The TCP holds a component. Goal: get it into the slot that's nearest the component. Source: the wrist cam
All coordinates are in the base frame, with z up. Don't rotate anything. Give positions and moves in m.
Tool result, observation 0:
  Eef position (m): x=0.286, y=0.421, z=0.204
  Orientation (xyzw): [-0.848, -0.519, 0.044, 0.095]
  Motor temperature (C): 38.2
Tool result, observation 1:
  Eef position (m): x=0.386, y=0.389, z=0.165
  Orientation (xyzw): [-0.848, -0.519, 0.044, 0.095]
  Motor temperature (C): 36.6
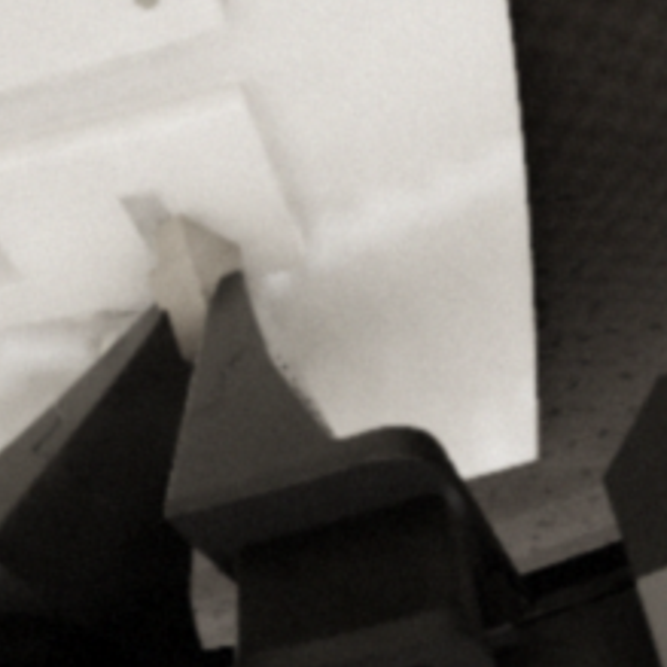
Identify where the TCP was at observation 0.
x=0.286, y=0.421, z=0.204

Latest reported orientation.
[-0.848, -0.519, 0.044, 0.095]

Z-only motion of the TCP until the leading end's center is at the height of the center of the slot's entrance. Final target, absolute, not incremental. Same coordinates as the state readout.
x=0.386, y=0.389, z=0.161
